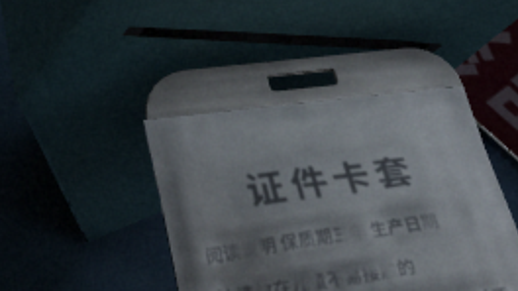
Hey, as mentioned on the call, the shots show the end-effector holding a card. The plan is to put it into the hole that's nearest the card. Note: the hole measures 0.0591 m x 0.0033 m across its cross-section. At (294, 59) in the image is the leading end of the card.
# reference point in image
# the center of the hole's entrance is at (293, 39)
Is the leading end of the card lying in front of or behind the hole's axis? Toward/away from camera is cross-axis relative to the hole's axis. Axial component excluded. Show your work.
Leading end at (294, 59), hole at (293, 39)
Gap along the axis ≈ 2.9 mm
Pushed straight in, it lands at (290, 44)
Its miss has a component of 4.4 px away from the viewer
Scale that way ≈ 2.51 px/mm
Offset = 4.4 / 2.51 = 1.8 mm
Answer: behind

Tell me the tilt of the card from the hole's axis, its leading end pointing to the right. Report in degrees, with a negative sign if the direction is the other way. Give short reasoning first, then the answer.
Leading end at (294, 59)
30 mm back along its center line: (340, 220)
If it were straight, that would be at (341, 220)
The difference has a component of 0.6 px to the left
At about 6.21 px/mm, that's 0.6 / 6.21 = 0.1 mm
Its tail end leans asin(0.1 / 30) = 0° that way
Answer: 0

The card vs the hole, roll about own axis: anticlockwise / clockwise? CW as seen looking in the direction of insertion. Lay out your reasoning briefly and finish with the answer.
Across its leading end, its midline runs from (161, 73) to (422, 45)
Matched to the hole, that would run from (173, 51) to (404, 66)
So it's rolled about 18° anticlockwise
Answer: anticlockwise
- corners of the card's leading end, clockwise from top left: (161, 72), (423, 44), (422, 46), (160, 74)
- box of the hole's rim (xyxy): [139, 28, 428, 50]
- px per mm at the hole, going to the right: 5.8
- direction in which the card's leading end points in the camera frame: [-0.18, -0.85, 0.50]
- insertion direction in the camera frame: [-0.18, -0.85, 0.49]
